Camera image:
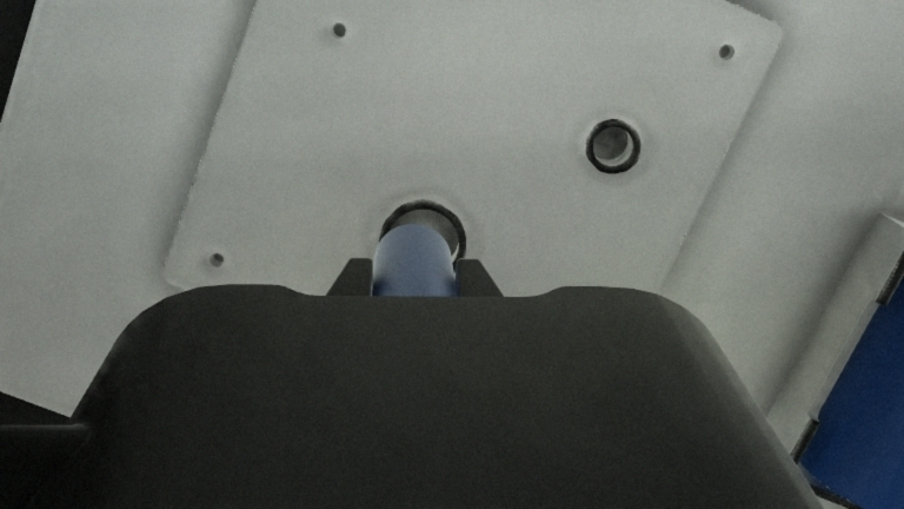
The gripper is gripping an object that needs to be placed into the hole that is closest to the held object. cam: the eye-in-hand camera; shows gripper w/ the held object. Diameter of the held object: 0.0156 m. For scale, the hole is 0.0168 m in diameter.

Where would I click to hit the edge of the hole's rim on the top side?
x=422, y=208
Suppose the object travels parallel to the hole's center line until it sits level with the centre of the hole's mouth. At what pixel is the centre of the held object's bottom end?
x=420, y=219
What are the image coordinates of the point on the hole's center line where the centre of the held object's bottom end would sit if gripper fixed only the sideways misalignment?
x=416, y=288
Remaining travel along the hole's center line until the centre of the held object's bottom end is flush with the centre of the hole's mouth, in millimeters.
34.2 mm
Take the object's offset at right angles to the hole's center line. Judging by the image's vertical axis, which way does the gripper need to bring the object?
Down
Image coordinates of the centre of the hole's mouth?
x=423, y=244
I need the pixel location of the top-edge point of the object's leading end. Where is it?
x=412, y=222
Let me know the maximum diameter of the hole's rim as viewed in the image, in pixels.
71
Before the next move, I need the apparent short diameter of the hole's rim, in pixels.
69
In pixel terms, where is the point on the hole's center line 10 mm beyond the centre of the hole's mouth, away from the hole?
x=421, y=255
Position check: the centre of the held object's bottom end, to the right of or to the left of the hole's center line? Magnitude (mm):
0.7 mm left
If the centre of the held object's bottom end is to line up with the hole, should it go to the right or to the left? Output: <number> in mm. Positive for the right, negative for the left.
0.7
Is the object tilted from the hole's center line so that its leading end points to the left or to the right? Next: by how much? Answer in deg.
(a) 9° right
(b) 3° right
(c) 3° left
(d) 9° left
c
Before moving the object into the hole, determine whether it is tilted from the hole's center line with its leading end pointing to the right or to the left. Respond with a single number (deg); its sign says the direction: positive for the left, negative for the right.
3
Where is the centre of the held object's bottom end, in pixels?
x=412, y=260
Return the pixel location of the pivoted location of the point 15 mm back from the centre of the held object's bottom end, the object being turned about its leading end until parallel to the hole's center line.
x=409, y=282
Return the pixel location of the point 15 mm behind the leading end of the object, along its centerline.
x=413, y=283
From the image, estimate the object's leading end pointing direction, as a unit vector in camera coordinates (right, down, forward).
[-0.05, -0.28, 0.96]
